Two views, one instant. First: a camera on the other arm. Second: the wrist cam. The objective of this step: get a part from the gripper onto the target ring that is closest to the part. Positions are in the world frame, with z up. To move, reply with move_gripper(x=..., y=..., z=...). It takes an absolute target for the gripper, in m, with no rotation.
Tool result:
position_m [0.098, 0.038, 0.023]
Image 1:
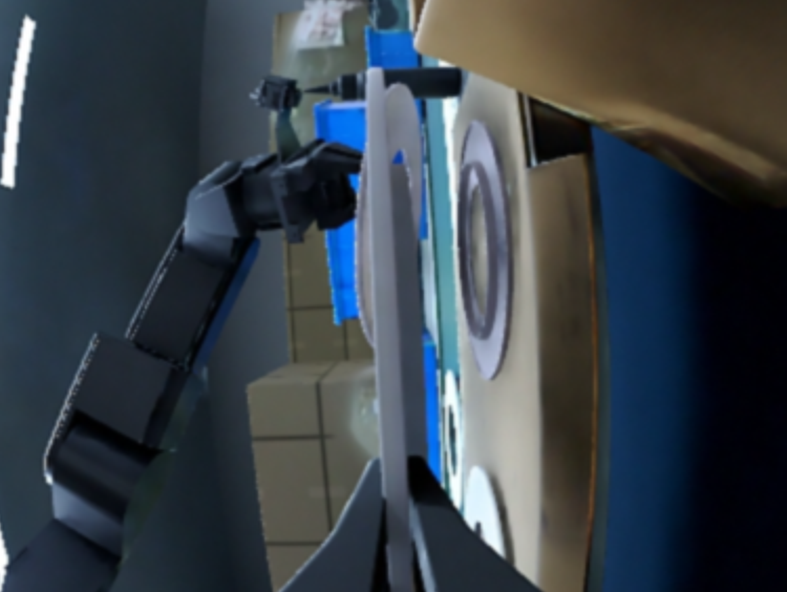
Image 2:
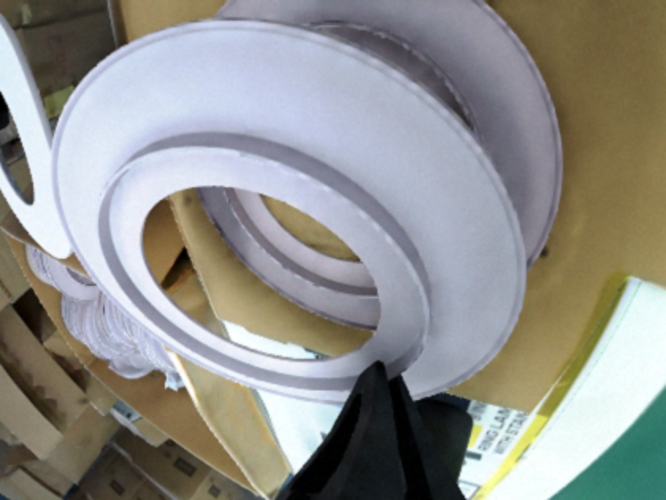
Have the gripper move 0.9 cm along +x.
move_gripper(x=0.107, y=0.038, z=0.023)
